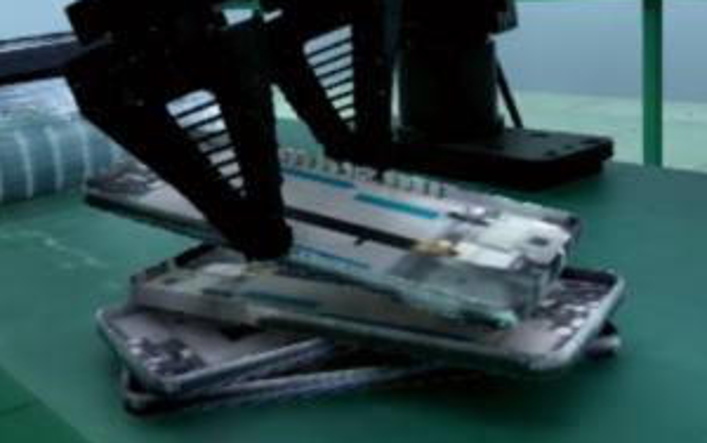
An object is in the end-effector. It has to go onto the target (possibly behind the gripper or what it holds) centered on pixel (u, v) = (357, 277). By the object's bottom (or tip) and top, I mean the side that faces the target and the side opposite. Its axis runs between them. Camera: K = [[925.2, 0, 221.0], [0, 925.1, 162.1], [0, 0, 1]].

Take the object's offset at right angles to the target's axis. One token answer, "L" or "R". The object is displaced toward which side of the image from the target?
L
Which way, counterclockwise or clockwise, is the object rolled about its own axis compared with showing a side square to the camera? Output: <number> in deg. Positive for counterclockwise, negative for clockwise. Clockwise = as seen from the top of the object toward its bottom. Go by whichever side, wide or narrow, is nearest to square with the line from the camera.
-28
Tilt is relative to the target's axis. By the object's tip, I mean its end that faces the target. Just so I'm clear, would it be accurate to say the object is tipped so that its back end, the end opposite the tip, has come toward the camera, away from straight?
Yes
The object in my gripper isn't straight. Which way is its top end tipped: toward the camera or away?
Toward the camera.
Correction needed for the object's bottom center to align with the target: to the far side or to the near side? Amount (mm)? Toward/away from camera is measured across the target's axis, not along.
Hard to tell from this view: probably between 4.0 mm to the near side and 7.0 mm to the far side. A closer look or another angle would help.
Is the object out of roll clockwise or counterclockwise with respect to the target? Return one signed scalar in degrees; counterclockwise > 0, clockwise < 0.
2
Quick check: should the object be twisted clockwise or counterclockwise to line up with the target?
clockwise
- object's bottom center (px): (318, 220)
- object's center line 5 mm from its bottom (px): (318, 207)
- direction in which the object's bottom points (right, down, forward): [0.01, 0.93, 0.37]
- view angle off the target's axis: 71°
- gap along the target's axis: 22.1 mm
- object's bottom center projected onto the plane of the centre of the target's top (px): (322, 278)
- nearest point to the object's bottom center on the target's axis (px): (352, 218)
